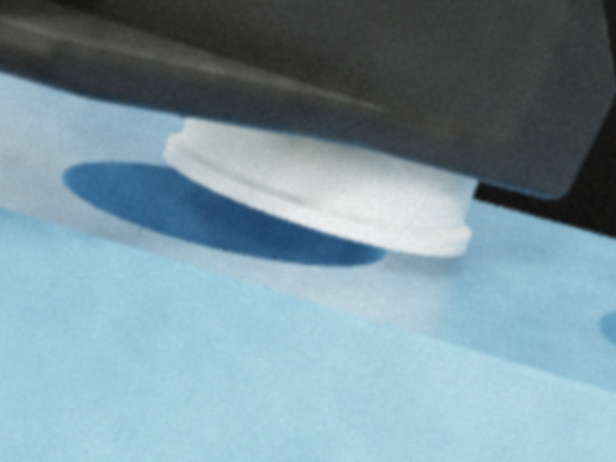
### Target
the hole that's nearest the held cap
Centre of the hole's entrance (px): (224, 211)
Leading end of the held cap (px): (314, 199)
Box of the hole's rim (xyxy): [61, 161, 385, 266]
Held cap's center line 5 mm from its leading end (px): (329, 152)
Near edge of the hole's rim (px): (210, 247)
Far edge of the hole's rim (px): (235, 179)
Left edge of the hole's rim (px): (63, 171)
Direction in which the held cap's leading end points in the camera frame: [-0.28, 0.91, 0.30]
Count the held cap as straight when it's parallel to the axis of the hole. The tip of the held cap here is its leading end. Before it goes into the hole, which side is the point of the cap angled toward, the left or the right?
It's angled toward the left.
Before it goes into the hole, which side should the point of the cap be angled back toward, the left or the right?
It should be angled back toward the right.
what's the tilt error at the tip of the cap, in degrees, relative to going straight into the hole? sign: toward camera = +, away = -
+2°
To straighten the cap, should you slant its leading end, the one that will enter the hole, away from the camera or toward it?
away
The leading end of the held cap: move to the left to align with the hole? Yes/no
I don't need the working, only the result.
Yes
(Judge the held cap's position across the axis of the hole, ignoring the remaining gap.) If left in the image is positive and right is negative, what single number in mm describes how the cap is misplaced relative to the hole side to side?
-9 mm
